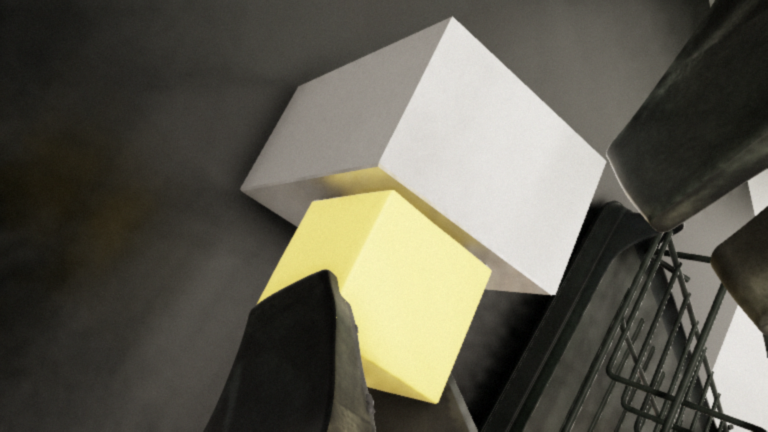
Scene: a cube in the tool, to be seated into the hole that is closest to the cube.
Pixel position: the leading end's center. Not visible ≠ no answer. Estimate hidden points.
[400, 233]
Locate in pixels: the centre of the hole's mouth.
[398, 232]
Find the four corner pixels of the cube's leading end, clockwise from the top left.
[311, 199], [394, 187], [495, 270], [404, 269]
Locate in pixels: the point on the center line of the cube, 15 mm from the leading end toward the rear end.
[374, 287]
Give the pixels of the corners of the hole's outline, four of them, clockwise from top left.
[312, 199], [385, 191], [492, 268], [409, 264]
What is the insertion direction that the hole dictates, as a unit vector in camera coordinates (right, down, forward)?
[0.42, -0.86, 0.30]
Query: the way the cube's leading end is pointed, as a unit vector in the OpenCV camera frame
[0.41, -0.84, 0.36]
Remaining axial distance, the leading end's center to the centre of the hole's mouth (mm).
4.1 mm
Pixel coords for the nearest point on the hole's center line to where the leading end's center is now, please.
[392, 246]
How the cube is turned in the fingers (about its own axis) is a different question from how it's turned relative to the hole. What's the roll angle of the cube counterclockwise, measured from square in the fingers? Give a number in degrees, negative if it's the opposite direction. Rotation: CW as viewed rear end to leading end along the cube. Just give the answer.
10.3
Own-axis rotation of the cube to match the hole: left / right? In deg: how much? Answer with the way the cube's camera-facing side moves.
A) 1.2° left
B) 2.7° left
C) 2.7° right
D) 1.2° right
B
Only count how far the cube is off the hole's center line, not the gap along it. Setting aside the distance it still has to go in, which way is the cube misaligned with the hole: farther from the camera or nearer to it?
Nearer
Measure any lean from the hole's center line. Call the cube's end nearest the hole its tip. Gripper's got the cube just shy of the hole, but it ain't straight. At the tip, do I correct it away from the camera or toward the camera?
Toward
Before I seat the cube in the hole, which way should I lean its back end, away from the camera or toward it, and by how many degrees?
Away from the camera, by 3.7 degrees.
